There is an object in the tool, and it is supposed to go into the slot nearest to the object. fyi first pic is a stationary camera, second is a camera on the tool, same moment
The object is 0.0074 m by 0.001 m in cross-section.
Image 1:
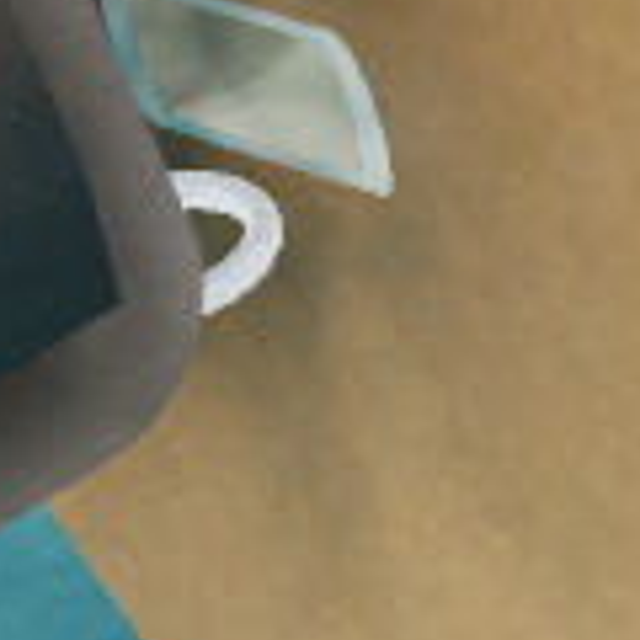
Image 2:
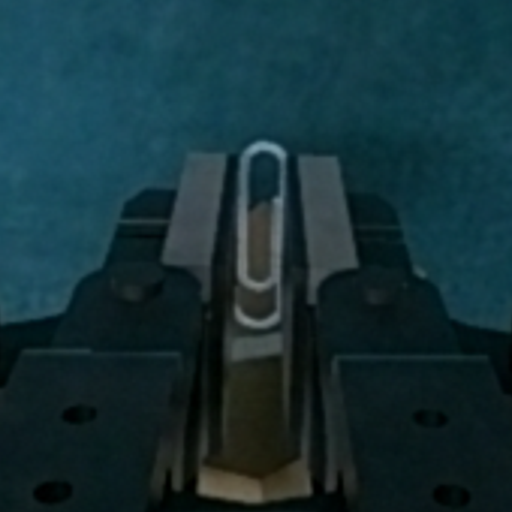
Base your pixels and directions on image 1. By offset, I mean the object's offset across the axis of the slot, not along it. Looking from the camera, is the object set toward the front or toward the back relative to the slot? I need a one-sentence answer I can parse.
It is set toward the back.
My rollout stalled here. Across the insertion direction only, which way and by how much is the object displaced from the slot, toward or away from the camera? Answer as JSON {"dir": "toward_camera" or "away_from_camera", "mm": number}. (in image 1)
{"dir": "away_from_camera", "mm": 0.9}
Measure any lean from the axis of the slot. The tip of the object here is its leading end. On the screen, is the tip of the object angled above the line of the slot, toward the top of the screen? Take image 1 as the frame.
No
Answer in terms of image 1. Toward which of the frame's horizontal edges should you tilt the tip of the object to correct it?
Toward the top edge
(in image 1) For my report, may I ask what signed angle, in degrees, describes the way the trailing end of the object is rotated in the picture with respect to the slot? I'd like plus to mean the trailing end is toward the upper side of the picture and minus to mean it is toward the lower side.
+4°
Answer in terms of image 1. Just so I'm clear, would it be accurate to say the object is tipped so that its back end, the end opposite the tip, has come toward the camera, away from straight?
No
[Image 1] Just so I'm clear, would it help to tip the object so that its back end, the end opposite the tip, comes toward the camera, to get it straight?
Yes
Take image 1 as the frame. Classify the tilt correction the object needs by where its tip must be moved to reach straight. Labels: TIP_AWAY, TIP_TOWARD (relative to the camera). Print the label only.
TIP_AWAY
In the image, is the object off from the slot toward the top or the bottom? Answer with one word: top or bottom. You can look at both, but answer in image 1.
bottom
